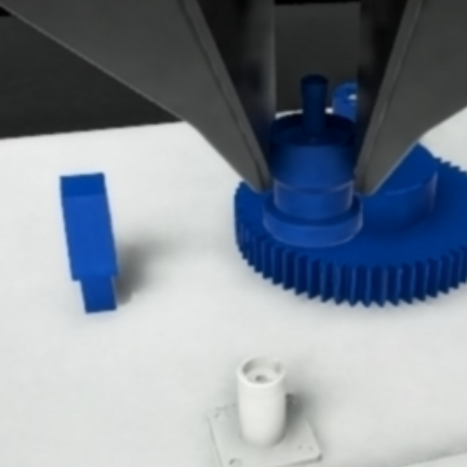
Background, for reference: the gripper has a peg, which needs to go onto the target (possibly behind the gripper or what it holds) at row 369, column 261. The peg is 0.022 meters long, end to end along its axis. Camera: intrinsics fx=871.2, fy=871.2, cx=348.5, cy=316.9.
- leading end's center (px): (312, 224)
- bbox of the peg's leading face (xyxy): [263, 201, 361, 248]
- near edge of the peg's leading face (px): (314, 248)
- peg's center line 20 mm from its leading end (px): (314, 90)
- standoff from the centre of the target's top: 32.2 mm
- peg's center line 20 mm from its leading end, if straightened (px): (315, 92)
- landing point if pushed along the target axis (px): (309, 390)
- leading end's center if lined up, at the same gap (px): (256, 204)
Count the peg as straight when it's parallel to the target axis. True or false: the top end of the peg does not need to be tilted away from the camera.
True
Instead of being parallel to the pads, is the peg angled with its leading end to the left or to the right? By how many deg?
0 degrees
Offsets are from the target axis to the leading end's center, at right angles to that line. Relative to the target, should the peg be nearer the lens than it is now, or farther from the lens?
Farther
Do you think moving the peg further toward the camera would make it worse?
Yes
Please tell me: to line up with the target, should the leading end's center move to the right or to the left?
left
